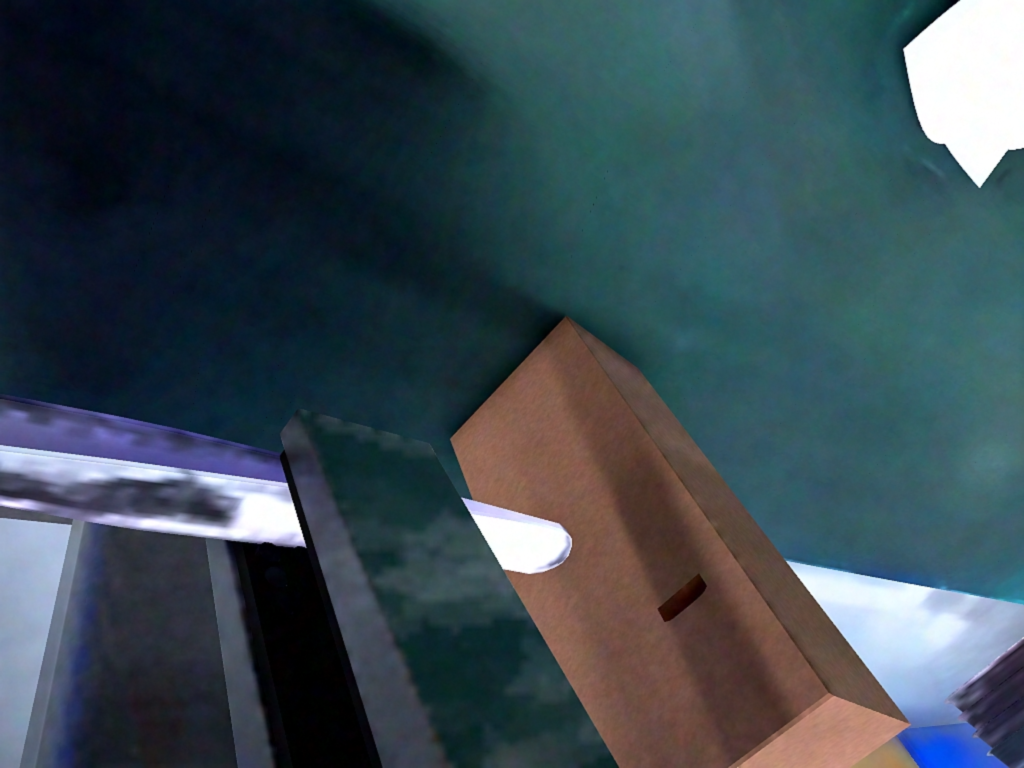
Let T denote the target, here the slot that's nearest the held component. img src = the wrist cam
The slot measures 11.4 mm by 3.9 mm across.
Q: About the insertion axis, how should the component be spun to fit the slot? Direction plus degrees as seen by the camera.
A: CW 2°

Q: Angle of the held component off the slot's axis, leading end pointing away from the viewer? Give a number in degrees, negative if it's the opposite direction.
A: 1

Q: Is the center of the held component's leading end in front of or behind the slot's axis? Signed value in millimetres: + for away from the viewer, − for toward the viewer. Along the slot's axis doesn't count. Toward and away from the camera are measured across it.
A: 6

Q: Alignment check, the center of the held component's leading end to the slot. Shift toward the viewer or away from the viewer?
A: Toward

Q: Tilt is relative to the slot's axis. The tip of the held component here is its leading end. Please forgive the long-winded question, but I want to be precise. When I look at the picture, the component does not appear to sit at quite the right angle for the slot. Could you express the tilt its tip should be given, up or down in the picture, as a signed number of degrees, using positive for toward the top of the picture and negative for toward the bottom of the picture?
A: -8°

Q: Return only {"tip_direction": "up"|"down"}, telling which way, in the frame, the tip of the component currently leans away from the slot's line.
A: {"tip_direction": "up"}

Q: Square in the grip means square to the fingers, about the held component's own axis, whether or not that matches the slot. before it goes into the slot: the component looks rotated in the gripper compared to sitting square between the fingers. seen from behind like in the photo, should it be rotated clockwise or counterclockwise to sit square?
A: clockwise

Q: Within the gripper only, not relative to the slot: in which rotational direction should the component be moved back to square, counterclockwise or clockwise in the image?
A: Clockwise

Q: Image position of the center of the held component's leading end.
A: (562, 553)

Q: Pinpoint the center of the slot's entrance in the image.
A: (682, 599)

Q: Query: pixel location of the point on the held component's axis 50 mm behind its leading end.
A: (307, 505)

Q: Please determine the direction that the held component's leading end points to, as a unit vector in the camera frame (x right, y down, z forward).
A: [0.72, 0.27, 0.64]

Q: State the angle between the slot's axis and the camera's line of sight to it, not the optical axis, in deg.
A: 34°

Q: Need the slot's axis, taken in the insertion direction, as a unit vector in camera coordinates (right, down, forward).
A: [0.68, 0.41, 0.60]
